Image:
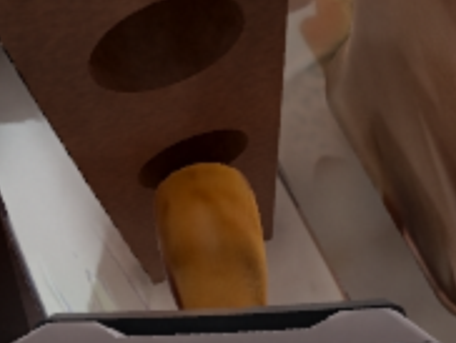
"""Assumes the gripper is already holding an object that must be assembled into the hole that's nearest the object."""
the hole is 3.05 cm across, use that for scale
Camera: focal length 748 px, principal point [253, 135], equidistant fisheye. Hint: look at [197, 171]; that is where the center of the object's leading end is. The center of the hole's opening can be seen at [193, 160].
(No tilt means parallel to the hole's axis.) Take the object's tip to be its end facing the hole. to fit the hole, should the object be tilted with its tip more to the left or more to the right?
left
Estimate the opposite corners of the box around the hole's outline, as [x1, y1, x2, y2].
[136, 129, 248, 189]
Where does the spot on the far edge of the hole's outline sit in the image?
[201, 179]
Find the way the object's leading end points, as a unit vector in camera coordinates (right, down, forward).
[-0.20, -0.90, 0.38]
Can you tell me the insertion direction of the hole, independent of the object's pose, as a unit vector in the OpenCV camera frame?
[-0.38, -0.85, 0.36]
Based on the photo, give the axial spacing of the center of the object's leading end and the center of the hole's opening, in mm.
4.0
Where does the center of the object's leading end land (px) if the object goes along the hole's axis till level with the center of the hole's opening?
[192, 157]
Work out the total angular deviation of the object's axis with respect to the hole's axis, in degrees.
11.1
